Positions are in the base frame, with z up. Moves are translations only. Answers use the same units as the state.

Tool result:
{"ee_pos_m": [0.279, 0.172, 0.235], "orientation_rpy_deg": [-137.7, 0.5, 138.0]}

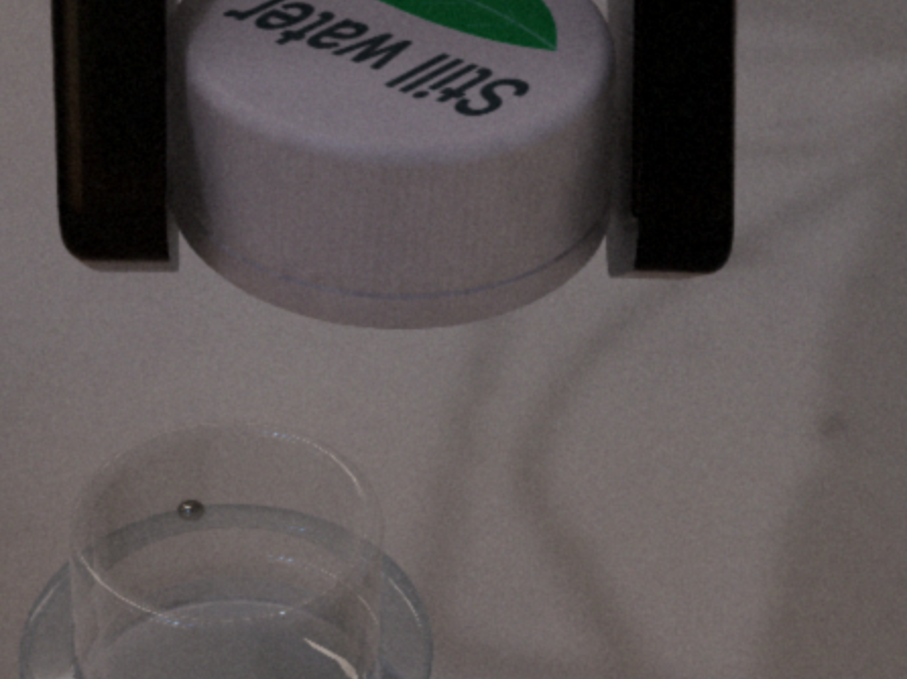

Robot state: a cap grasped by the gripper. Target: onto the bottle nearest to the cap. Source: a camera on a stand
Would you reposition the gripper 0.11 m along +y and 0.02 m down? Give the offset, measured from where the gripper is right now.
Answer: [0.000, 0.110, -0.020]
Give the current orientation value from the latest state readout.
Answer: [-137.7, 0.5, 138.0]
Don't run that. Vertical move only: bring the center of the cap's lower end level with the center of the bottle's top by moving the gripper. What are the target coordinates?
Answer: [0.279, 0.172, 0.201]
